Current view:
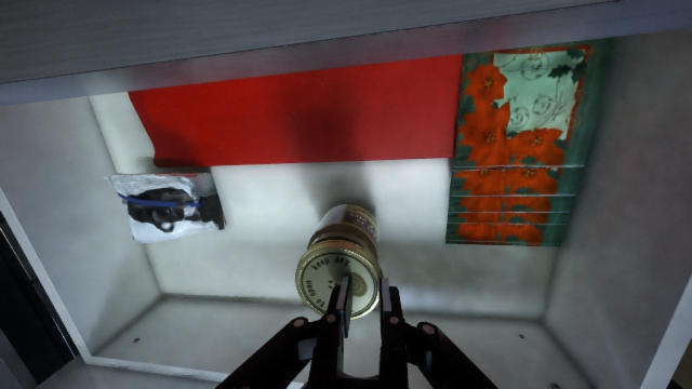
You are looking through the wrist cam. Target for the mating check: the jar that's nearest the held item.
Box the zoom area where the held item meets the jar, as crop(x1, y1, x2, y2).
crop(250, 190, 420, 360)
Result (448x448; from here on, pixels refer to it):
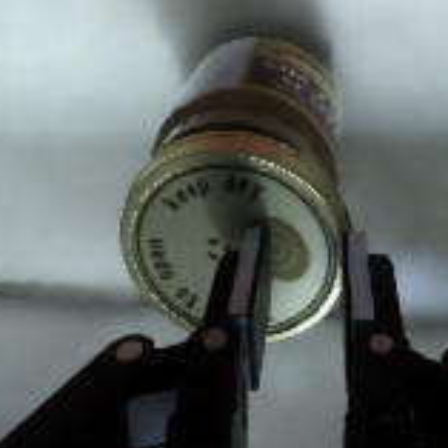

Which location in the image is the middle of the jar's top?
x=234, y=204

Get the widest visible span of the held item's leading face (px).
232 px

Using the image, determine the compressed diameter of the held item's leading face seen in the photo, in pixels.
191 px

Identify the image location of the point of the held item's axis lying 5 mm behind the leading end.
x=233, y=244

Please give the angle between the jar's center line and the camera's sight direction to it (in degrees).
37.1°

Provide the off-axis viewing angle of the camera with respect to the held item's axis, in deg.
38.9°

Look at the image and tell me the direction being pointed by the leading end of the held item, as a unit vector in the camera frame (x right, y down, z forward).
[0.14, -0.29, 0.95]

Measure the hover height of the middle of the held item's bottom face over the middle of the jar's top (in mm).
23 mm

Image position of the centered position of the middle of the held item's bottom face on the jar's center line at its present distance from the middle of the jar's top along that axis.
x=221, y=248

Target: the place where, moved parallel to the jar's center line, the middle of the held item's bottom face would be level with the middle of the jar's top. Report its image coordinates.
x=247, y=191

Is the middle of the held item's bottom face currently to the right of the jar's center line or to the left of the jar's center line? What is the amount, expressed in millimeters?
right, 3 mm

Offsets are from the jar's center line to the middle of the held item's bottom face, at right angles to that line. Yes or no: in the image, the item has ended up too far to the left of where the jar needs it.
No

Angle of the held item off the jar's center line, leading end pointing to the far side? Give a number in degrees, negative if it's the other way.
0.6

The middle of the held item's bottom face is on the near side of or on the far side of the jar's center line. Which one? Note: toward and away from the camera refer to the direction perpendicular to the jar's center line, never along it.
near side
